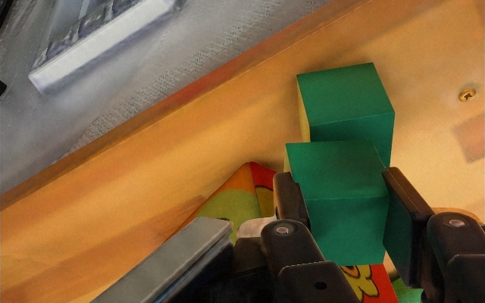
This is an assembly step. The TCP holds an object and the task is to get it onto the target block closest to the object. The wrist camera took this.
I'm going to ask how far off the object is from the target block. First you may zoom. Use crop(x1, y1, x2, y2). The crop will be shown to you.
crop(170, 0, 440, 270)
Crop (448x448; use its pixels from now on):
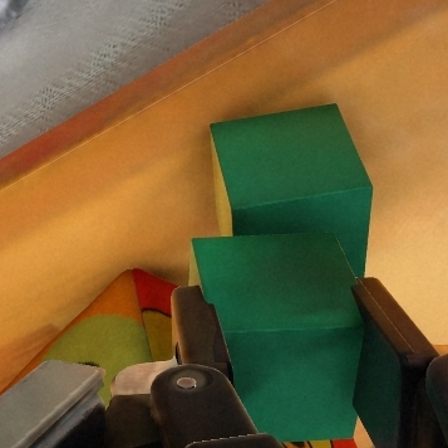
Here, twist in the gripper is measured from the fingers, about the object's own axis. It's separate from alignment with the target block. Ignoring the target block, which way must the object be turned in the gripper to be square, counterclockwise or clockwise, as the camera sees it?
It must be turned counterclockwise in the gripper.
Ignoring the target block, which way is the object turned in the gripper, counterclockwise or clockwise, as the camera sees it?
It's turned clockwise in the gripper.
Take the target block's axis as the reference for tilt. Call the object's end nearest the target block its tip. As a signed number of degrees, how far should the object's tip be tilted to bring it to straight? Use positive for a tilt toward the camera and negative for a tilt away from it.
+9°
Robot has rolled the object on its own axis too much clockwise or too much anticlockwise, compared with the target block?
clockwise
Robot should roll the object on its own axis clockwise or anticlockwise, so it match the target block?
anticlockwise
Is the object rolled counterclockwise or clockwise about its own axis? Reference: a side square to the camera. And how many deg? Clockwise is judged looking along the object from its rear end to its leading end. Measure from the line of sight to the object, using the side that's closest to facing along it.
clockwise, 18 degrees
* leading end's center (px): (256, 291)
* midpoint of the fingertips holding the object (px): (274, 321)
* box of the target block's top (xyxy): [230, 186, 374, 302]
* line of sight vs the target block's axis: 48 degrees
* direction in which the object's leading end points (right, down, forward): [-0.07, -0.58, 0.81]
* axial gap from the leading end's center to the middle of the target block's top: 8 mm
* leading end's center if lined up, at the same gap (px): (310, 276)
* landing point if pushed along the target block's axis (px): (249, 262)
